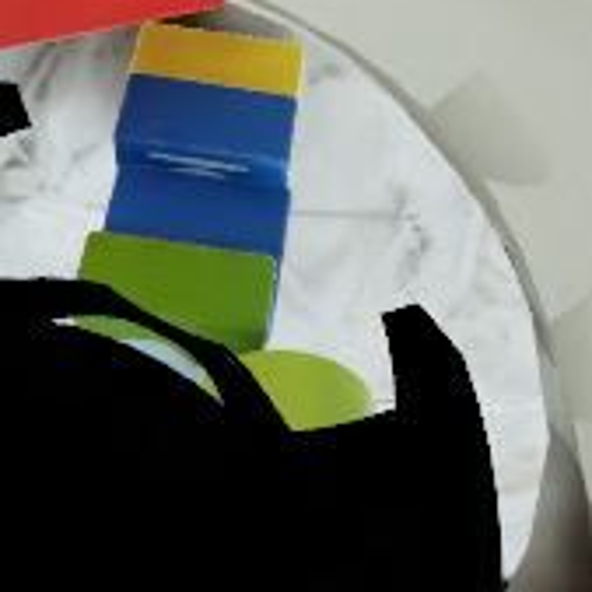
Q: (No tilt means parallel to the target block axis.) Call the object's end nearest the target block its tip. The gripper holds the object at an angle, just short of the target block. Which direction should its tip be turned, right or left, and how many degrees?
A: Right, 3 degrees
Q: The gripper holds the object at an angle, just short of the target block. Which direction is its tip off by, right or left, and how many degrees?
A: Left, 3 degrees
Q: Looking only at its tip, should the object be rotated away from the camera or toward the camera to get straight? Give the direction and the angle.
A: Toward the camera, 15°
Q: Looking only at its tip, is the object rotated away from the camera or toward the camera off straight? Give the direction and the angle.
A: Away from the camera, 15°
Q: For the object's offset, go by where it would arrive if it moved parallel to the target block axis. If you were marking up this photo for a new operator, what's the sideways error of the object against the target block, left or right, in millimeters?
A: Right, 18.4 mm
